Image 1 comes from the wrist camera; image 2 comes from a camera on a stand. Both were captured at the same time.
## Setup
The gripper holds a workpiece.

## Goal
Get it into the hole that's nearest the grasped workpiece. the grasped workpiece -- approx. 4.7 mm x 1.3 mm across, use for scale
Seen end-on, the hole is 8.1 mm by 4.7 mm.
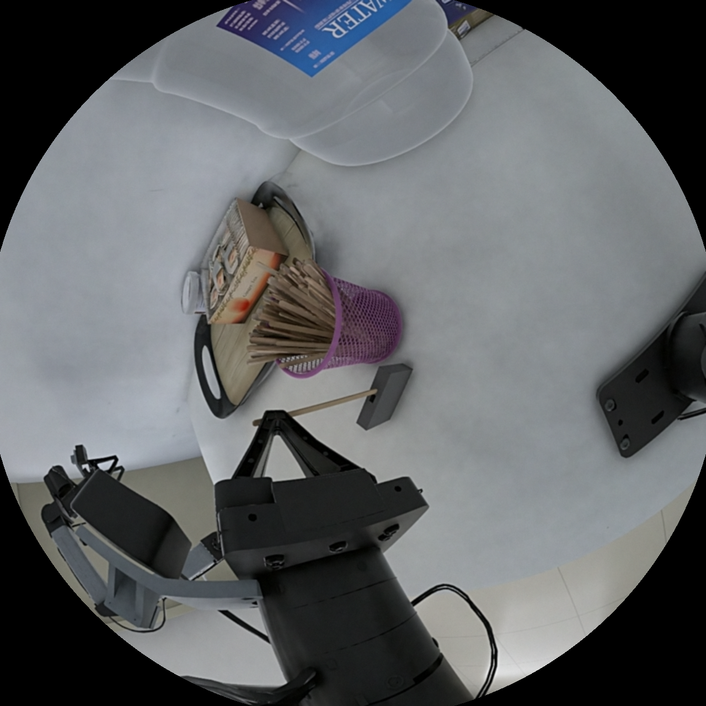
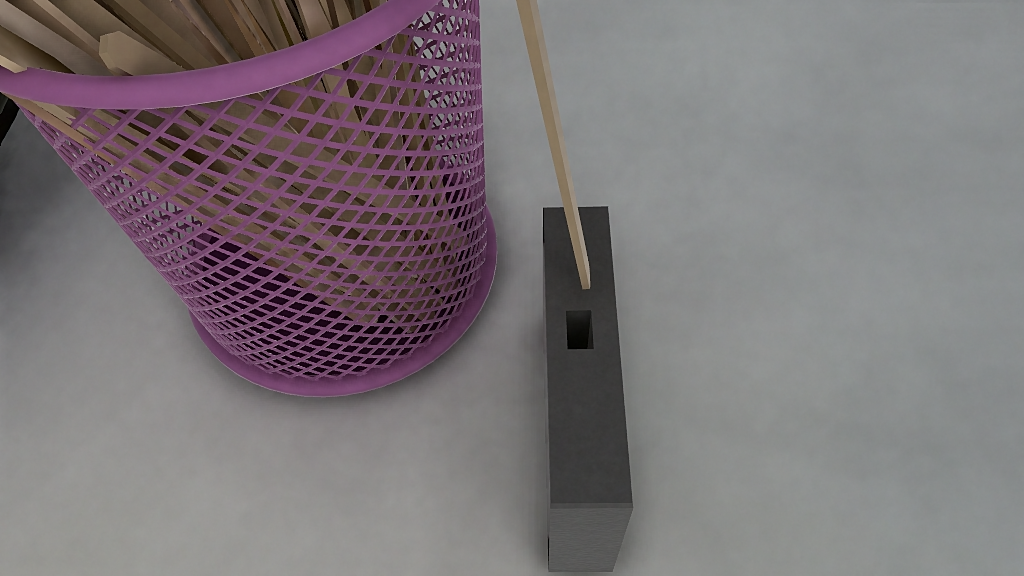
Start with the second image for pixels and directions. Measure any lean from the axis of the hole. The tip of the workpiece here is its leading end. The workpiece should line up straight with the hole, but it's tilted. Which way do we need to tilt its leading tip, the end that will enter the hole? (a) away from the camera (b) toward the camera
b
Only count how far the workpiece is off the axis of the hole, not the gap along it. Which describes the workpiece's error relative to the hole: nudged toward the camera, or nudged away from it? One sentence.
It's nudged away from the camera.
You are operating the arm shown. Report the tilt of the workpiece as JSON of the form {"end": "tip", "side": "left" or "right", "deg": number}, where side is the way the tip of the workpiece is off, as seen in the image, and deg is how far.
{"end": "tip", "side": "right", "deg": 7.0}
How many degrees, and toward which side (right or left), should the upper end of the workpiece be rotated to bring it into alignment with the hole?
7.0° to the right
